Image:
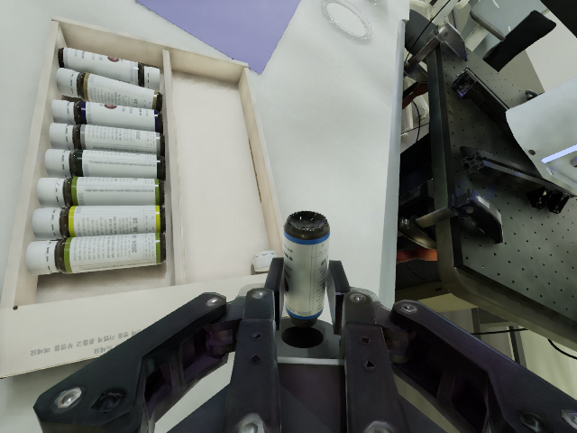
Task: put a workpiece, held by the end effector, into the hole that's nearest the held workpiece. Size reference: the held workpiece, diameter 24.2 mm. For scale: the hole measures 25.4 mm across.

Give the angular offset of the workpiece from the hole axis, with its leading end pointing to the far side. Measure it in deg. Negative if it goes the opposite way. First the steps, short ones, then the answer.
If it were straight, the workpiece would be seen about 65° from end-on
It's seen about 40° from end-on
Its back end leans 65 - 40 = 25° to the near side, so its leading end points to the far side
Answer: 25
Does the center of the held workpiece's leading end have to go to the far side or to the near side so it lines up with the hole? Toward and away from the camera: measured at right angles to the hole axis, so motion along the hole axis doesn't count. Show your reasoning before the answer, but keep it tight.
Leading end at [303, 315], hole at [302, 336]
Gap along the axis ≈ 8.4 mm
Pushed straight in, it lands at [303, 328]
Its miss has a component of 7.7 px to the far side
Scale that way ≈ 0.82 px/mm
Offset = 7.7 / 0.82 = 9.4 mm
Answer: near side
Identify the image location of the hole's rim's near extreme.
[302, 348]
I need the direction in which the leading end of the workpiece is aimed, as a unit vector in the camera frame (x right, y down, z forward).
[0.00, 0.87, 0.49]
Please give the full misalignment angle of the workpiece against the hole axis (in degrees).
25
